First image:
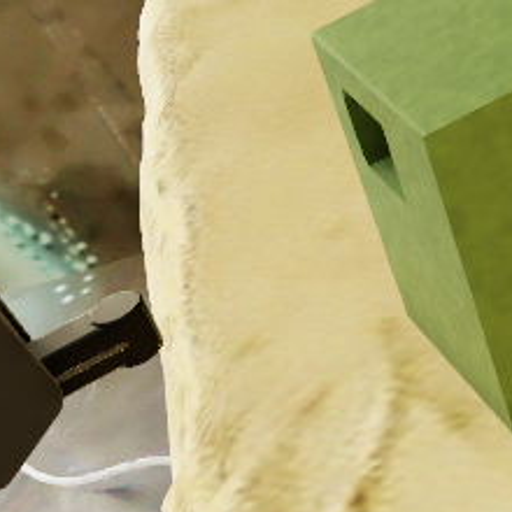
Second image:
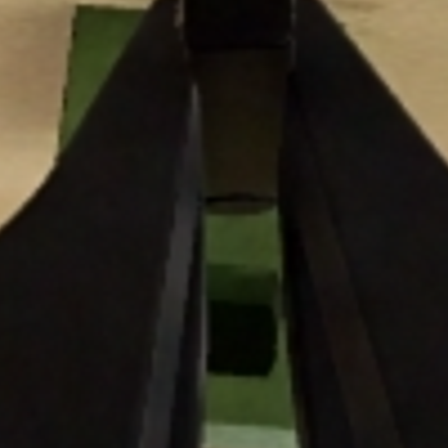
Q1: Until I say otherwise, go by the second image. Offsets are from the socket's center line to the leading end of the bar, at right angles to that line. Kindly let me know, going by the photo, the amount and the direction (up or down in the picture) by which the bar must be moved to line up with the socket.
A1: Down, 7.7 mm
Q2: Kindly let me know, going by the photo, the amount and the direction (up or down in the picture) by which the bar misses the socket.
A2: Up, 7.7 mm
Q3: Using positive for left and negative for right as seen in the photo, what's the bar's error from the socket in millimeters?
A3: -2.3 mm
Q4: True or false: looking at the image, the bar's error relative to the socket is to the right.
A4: True
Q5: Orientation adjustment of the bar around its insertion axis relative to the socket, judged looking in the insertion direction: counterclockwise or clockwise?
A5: clockwise
